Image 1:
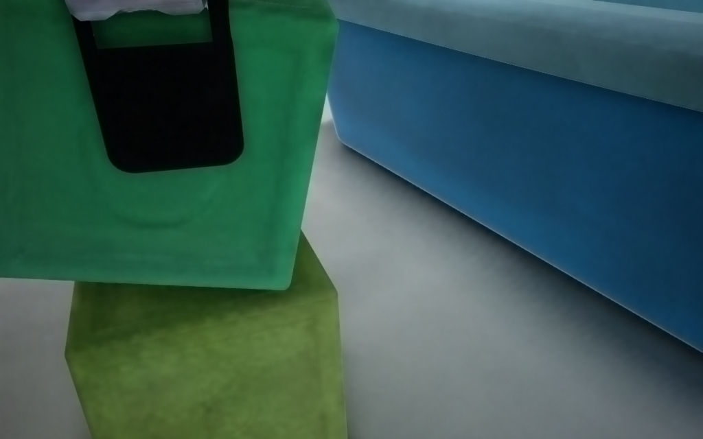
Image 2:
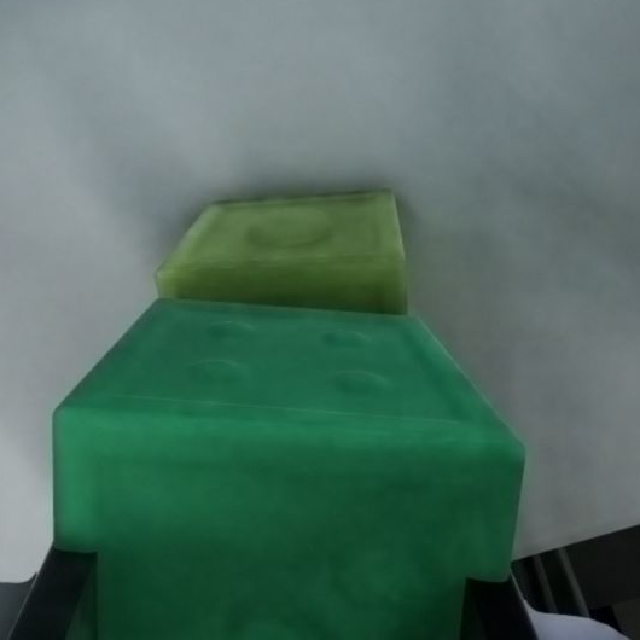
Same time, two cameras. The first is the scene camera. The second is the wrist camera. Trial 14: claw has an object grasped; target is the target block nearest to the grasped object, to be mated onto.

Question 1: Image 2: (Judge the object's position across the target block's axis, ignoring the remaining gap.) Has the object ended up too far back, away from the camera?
Yes
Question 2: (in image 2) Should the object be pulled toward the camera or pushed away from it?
pulled
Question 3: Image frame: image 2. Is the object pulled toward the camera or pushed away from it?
pushed
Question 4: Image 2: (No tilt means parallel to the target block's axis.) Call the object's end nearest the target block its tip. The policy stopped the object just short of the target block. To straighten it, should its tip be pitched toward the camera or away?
Its tip should be pitched toward the camera.
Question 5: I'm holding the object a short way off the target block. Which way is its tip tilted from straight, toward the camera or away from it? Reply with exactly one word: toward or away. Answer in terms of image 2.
away
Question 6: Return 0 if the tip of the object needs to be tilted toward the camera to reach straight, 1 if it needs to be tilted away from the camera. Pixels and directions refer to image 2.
0
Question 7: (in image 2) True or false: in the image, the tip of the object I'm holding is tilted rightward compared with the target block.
False
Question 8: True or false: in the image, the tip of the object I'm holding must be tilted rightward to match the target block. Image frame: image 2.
True
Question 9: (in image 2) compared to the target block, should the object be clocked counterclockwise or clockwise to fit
counterclockwise
